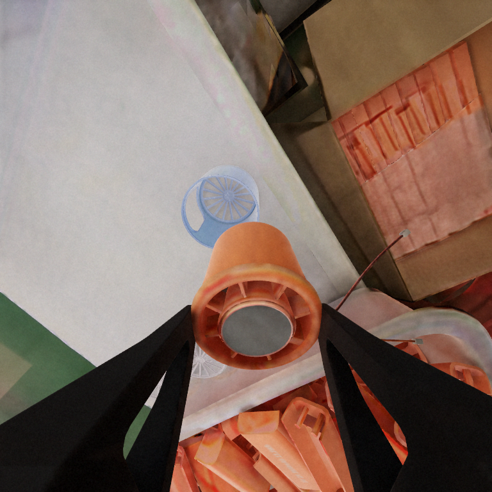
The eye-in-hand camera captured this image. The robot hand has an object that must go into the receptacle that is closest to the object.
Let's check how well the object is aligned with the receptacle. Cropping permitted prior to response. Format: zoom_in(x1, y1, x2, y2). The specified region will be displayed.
zoom_in(100, 100, 350, 350)
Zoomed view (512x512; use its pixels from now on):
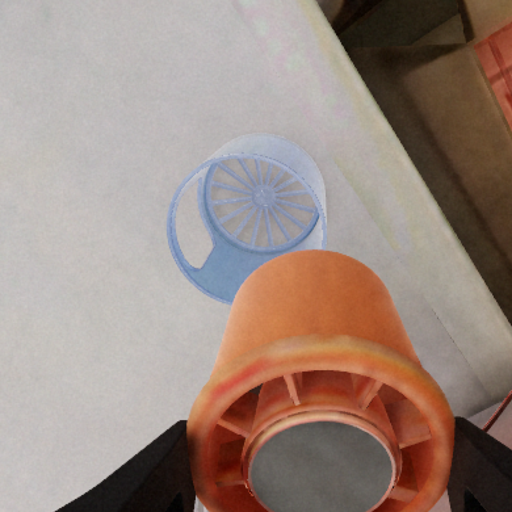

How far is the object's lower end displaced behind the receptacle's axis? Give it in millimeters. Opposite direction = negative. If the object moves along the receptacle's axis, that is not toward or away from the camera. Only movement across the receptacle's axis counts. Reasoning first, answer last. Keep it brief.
Leading end at (312, 325), receptacle at (246, 235)
Gap along the axis ≈ 34.4 mm
Pushed straight in, it lands at (315, 279)
Its miss has a component of 27.1 px away from the viewer
Scale that way ≈ 2.64 px/mm
Offset = 27.1 / 2.64 = 10.3 mm
Answer: +10.3

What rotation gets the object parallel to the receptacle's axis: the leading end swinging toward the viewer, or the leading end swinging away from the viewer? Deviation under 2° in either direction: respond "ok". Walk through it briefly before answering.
If it were straight, the object would be seen about 28° from end-on
It's seen about 31° from end-on
Its back end leans 31 - 28 = 3° away from the viewer, so its leading end points toward the viewer
Answer: Away

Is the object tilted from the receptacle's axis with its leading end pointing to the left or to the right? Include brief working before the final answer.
Leading end at (312, 325)
50 mm back along its center line: (319, 444)
If it were straight, that would be at (306, 435)
The difference has a component of 15.9 px to the right
At about 4.61 px/mm, that's 15.9 / 4.61 = 3.4 mm
Its back end leans asin(3.4 / 50) = 4° that way, so its leading end points to the left
Answer: Left

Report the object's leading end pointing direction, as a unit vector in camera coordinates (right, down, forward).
[-0.01, -0.47, 0.88]

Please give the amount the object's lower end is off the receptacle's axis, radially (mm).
29.0 mm
